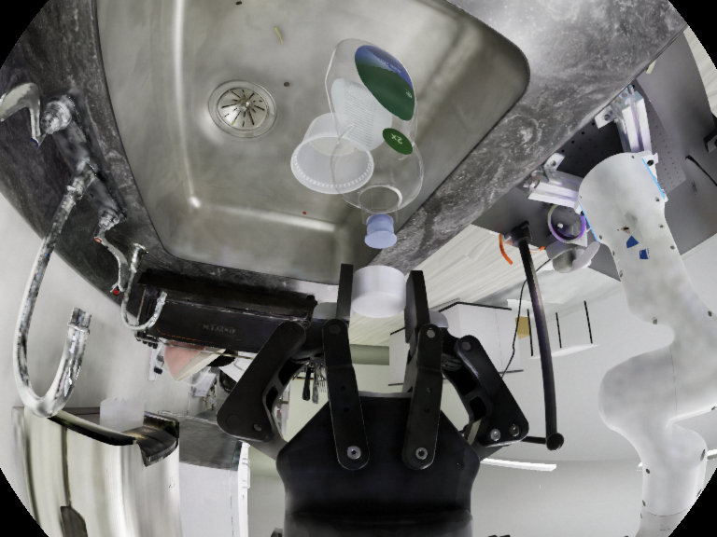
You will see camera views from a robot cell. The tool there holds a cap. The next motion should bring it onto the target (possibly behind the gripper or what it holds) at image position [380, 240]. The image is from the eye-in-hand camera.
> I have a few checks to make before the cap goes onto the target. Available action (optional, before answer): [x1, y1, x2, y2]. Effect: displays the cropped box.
[330, 210, 480, 360]
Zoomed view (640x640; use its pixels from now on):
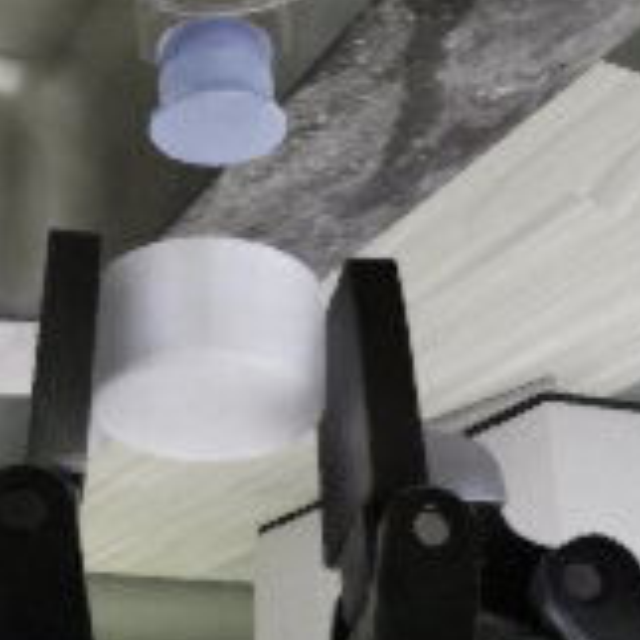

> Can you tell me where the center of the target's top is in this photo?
(217, 132)

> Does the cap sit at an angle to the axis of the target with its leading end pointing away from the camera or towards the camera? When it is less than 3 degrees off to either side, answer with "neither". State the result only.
away

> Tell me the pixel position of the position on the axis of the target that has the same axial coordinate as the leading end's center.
(222, 301)

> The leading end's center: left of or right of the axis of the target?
left

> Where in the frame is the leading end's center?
(207, 300)

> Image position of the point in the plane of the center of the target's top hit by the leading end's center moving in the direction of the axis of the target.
(203, 131)

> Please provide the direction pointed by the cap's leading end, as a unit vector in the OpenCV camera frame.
[0.05, -0.83, 0.55]

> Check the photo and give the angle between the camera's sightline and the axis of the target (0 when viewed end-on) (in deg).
58.8 degrees
